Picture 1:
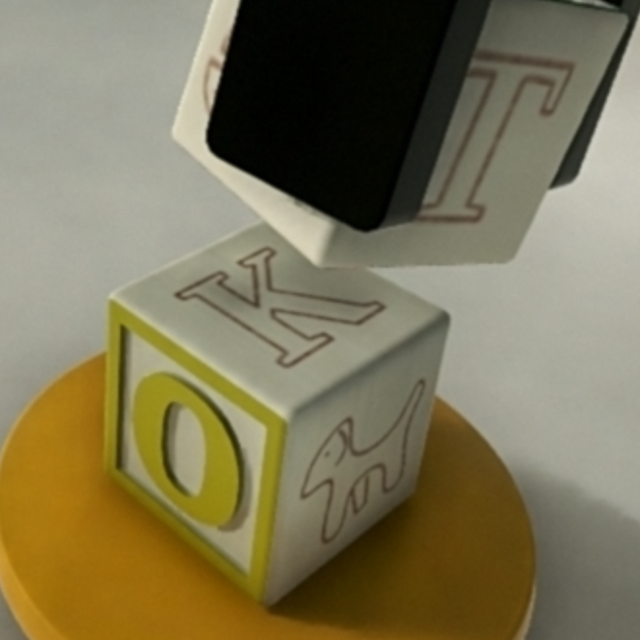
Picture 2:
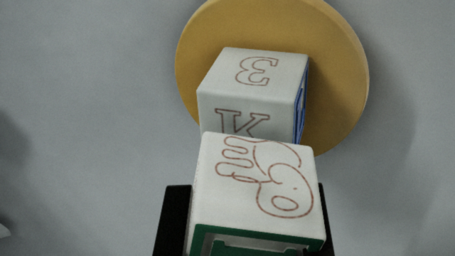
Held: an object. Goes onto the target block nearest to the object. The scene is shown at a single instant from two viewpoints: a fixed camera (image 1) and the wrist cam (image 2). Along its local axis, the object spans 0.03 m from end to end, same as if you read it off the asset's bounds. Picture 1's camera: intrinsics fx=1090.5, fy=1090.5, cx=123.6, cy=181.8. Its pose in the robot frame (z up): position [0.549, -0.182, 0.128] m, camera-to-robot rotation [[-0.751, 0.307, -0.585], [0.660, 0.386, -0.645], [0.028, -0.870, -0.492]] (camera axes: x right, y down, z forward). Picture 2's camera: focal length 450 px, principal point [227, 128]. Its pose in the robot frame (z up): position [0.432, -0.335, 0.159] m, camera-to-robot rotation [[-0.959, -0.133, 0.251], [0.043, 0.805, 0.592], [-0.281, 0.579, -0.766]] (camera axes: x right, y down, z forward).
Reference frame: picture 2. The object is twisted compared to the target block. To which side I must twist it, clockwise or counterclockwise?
Counterclockwise
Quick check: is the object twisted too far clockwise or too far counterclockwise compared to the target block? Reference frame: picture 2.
clockwise
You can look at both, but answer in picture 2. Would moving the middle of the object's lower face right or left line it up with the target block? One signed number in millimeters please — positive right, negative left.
-5.2
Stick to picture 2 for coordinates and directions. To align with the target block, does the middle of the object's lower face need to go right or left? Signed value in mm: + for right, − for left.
-5.2
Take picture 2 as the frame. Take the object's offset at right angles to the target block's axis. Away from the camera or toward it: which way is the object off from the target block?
away
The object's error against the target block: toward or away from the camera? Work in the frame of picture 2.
Away
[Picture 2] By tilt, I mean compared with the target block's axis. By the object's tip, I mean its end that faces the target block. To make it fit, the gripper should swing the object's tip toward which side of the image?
Right
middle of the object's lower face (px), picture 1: [336, 201]
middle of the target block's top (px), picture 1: [279, 301]
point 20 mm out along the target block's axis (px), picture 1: [296, 155]
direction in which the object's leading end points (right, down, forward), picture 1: [-0.27, 0.88, 0.39]
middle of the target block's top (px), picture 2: [244, 135]
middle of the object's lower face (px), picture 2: [247, 174]
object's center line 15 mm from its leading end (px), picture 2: [248, 215]
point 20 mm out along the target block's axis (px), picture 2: [226, 178]
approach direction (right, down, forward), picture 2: [0.28, -0.58, 0.77]
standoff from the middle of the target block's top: 13.7 mm
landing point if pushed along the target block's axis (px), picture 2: [258, 145]
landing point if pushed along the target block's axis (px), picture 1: [322, 298]
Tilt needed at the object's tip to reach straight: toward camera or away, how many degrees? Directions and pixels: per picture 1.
Away, 8°
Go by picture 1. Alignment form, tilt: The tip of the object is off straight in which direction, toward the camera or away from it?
The tip is off straight by 8° toward the camera.
